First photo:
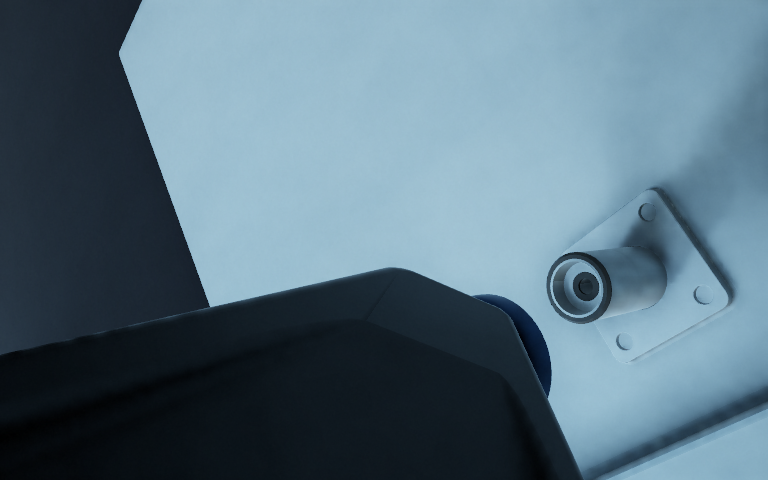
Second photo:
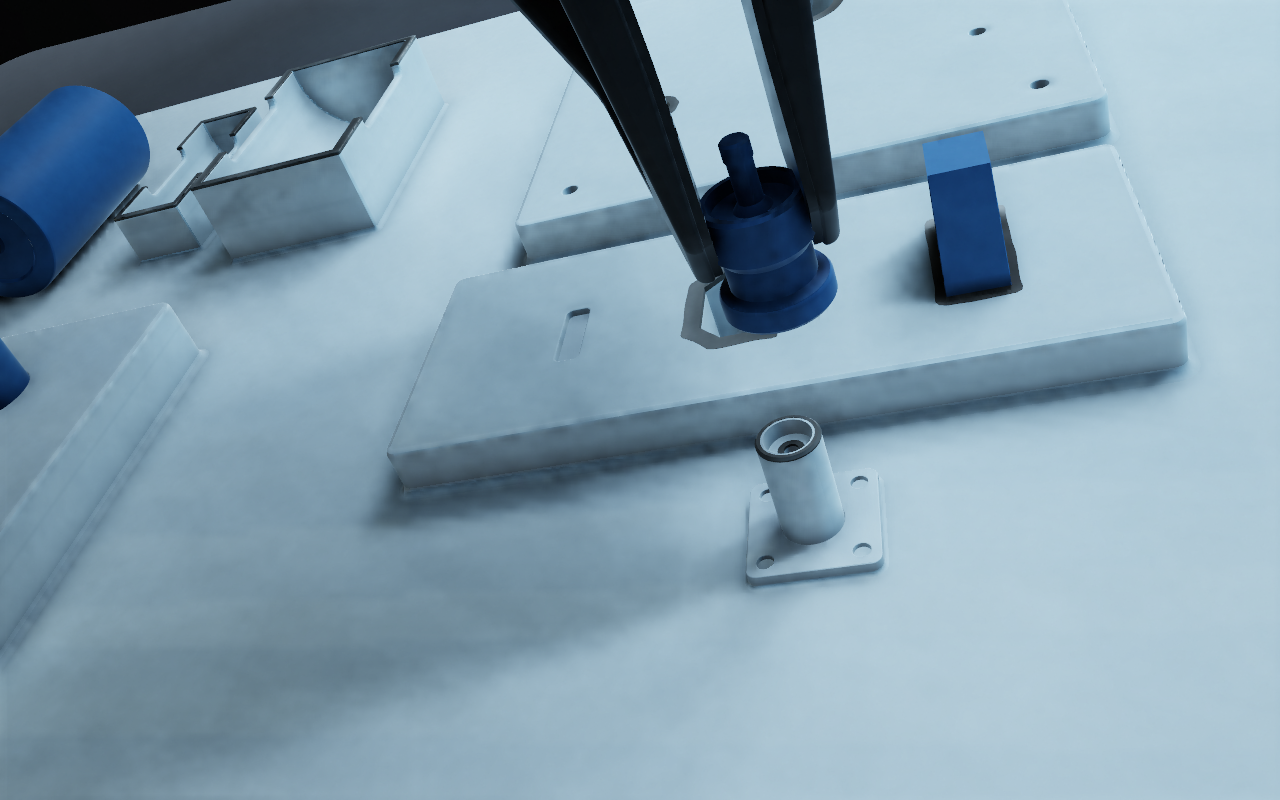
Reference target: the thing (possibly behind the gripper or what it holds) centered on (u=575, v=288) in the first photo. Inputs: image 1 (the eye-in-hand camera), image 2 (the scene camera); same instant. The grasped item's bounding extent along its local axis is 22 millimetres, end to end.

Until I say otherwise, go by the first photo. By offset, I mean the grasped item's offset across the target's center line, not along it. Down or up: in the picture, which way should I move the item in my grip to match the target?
up
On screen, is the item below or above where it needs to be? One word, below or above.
below
